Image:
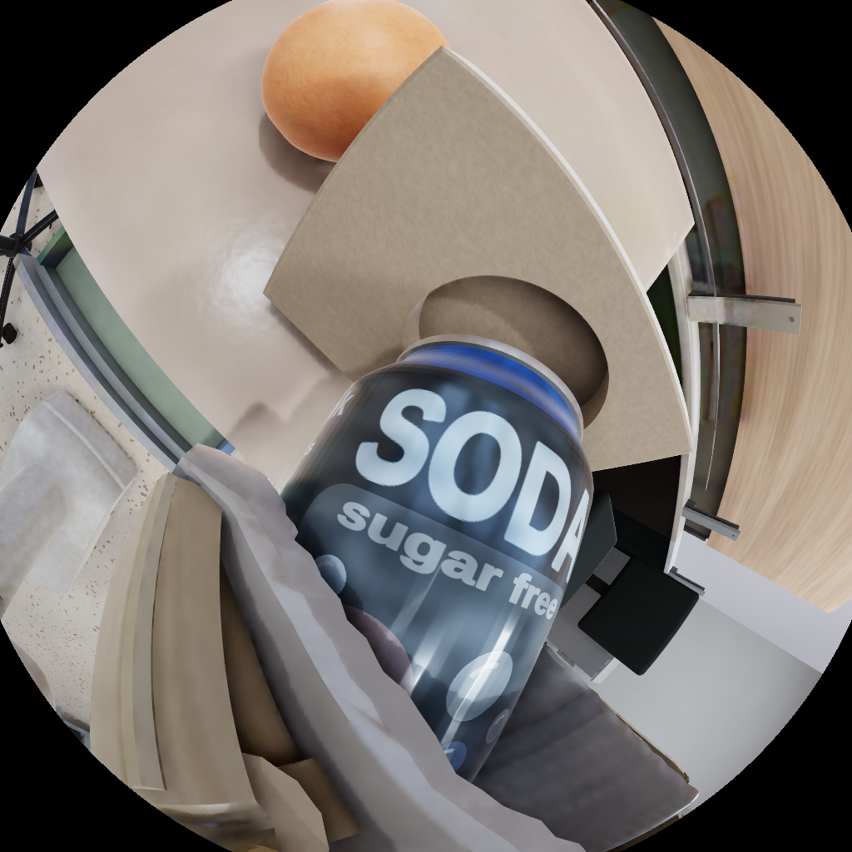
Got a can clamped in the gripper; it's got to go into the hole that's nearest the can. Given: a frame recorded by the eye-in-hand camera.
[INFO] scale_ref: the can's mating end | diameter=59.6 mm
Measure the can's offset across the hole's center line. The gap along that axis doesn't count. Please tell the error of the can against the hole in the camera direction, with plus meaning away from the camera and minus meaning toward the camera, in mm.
+5 mm

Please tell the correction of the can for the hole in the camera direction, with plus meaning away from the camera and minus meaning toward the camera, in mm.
-5 mm

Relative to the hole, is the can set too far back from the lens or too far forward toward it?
Too far back from the lens, 5 mm.

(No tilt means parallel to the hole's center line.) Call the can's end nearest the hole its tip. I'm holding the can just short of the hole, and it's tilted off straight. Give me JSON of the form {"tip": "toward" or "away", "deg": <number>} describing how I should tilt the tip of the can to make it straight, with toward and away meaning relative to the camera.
{"tip": "away", "deg": 8}
